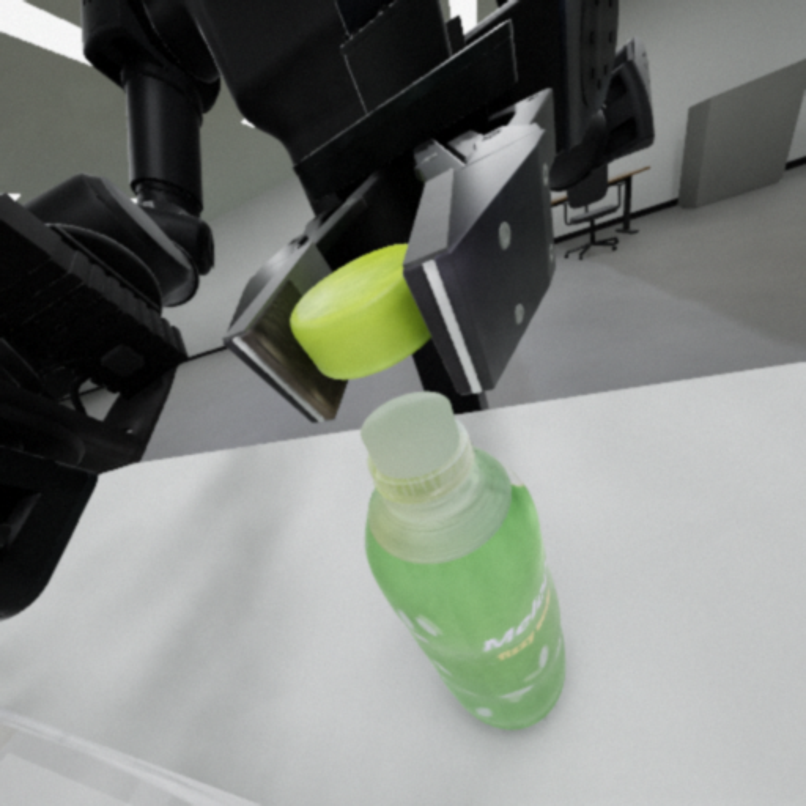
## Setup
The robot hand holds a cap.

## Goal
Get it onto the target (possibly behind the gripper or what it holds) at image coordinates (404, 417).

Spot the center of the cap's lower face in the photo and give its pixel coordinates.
(379, 330)

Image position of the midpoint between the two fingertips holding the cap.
(358, 364)

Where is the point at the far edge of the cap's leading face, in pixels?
(367, 306)

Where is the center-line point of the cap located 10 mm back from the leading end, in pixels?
(356, 288)

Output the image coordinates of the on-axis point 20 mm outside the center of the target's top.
(378, 351)

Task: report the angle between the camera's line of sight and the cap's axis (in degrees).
65

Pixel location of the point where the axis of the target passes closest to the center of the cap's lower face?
(369, 329)

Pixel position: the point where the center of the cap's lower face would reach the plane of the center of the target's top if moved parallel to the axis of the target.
(414, 422)

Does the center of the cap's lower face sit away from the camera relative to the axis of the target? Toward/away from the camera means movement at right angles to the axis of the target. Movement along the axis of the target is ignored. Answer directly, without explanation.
No

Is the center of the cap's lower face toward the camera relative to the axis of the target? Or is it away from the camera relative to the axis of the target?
Toward

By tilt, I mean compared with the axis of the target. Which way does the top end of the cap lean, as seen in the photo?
Left

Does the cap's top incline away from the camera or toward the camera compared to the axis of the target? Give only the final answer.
Toward

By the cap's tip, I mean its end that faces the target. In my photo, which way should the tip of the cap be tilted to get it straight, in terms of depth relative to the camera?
Toward the camera

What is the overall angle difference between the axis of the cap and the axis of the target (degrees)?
14
